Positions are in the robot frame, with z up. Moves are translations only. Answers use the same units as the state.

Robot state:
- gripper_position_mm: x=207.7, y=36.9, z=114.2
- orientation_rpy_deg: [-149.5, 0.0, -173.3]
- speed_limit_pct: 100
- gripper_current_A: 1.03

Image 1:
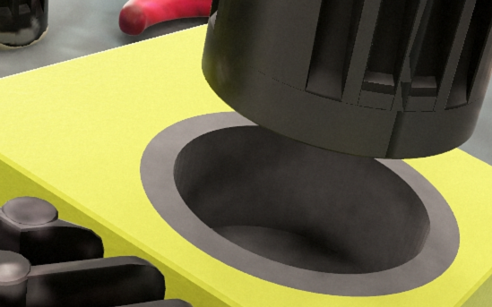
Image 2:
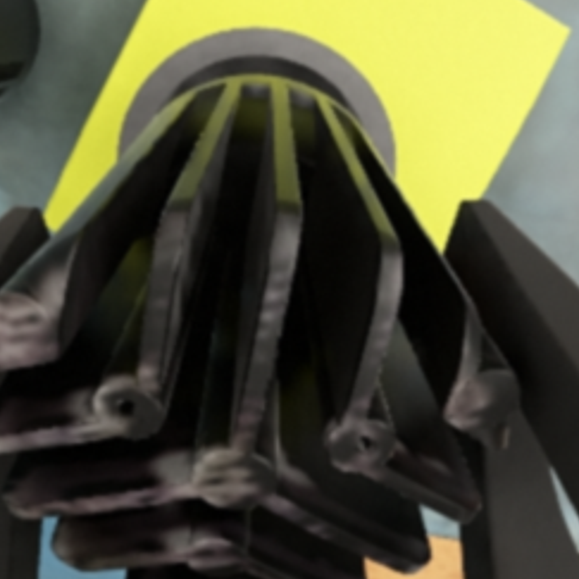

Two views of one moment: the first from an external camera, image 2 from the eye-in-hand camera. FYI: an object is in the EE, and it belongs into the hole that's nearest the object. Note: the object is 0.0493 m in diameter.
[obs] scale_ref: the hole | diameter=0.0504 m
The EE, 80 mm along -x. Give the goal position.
x=127.7, y=36.9, z=114.2

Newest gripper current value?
1.03 A
